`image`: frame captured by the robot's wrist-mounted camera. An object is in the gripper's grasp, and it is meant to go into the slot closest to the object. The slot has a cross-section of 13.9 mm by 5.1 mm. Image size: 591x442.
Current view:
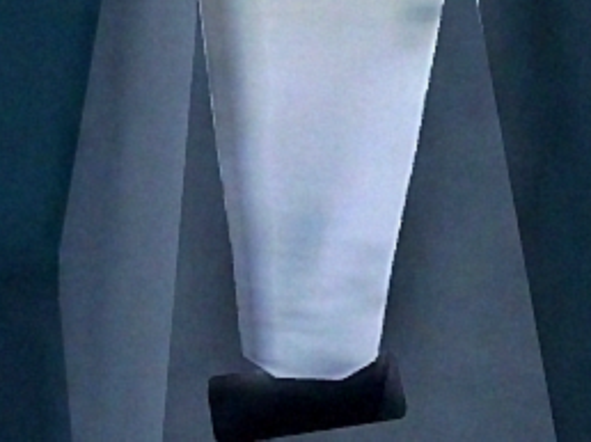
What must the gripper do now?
Tilt the object's tail end 3 degrees to the right, pivoting on its leading end. Twist it 12 degrees anticlockwise, as seen from its tail end. Shift the object 1.6 mm toward the viewer. Then guide it straight in.
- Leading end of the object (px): [309, 362]
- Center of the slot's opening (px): [306, 397]
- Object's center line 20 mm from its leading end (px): [313, 227]
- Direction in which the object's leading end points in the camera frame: [-0.01, 0.66, 0.75]
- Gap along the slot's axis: 2.3 mm
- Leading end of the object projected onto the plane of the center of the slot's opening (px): [307, 375]
